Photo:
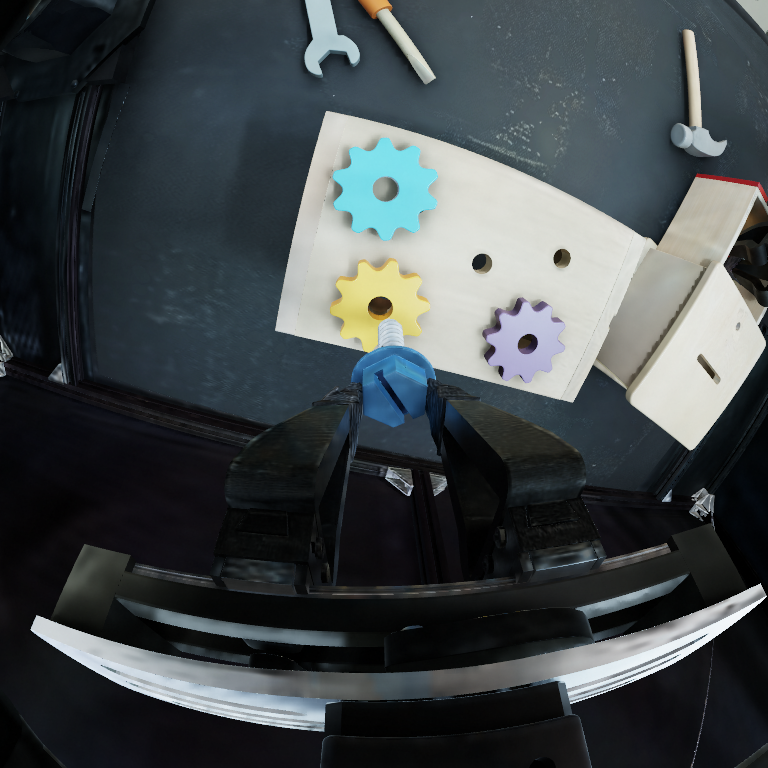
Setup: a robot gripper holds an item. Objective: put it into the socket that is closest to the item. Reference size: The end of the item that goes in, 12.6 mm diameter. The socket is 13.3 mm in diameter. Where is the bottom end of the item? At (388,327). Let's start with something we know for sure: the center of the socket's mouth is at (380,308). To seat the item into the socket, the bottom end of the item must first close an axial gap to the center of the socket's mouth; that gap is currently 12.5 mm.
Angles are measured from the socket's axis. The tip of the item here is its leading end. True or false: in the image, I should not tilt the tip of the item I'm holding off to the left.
False

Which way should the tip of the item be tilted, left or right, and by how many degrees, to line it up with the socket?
Left, 3 degrees

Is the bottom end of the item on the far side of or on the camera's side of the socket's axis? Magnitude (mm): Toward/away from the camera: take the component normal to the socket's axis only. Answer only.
7 mm to the far side

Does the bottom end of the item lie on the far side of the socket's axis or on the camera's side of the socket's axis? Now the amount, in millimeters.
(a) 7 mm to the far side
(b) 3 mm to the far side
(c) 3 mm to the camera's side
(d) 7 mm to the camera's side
a

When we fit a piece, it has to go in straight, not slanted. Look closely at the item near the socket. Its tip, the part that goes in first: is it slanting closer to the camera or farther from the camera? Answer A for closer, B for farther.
A
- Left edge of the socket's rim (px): (367,310)
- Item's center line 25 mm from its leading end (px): (390,353)
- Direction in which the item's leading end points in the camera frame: [-0.02, -0.59, 0.81]
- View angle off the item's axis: 28°
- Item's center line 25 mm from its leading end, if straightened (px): (391,347)
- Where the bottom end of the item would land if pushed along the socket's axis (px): (387,319)
